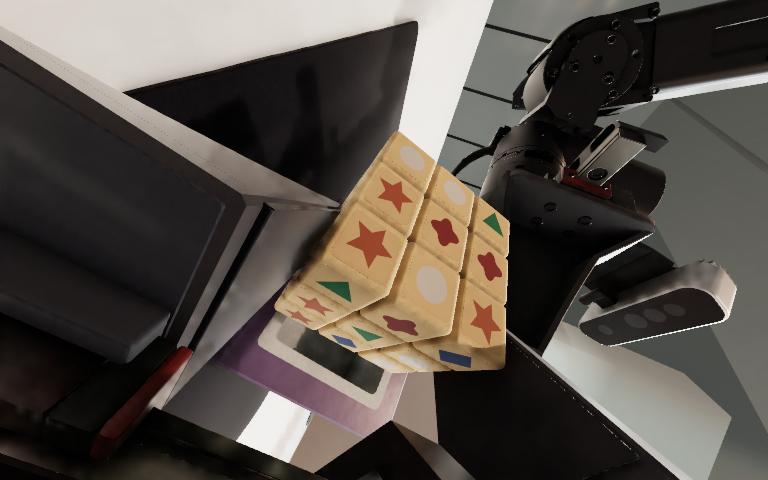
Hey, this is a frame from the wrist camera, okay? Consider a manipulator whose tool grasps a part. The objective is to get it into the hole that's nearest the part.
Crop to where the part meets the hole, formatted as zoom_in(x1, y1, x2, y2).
zoom_in(130, 70, 540, 480)
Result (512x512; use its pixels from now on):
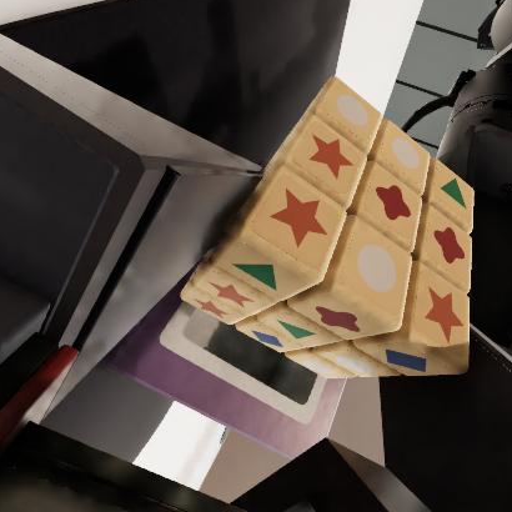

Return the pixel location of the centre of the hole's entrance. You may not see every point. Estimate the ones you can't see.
(283, 302)

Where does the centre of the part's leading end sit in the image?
(289, 268)

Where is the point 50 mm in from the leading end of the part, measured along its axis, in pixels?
(372, 215)

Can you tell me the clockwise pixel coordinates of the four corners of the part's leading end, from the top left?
(259, 176), (364, 248), (325, 379), (177, 298)

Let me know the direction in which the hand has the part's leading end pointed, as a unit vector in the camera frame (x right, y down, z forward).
[-0.50, 0.41, 0.76]

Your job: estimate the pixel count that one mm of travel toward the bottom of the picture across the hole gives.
2.4

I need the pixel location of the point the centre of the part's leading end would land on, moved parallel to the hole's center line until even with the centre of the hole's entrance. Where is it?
(269, 273)

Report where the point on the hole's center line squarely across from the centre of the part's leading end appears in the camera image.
(305, 300)

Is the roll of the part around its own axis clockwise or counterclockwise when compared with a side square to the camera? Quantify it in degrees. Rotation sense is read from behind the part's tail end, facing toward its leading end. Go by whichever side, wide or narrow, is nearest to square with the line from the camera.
counterclockwise, 29 degrees

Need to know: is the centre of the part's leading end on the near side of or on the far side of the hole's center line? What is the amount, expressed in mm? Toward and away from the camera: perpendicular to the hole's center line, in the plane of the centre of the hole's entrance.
near side, 4.8 mm

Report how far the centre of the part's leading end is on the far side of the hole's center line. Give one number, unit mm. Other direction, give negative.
-4.8

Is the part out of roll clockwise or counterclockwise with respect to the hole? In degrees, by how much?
counterclockwise, 2 degrees

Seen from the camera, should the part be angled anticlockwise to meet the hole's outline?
No

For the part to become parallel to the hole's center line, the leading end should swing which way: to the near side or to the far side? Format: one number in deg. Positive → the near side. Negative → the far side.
4

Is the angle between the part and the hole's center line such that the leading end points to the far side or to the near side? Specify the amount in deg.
far side, 4 degrees

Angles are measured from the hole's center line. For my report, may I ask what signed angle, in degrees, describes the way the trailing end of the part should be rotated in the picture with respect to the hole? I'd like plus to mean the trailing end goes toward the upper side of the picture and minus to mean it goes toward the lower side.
-9°

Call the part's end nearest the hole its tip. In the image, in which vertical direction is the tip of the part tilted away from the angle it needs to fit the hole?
Down
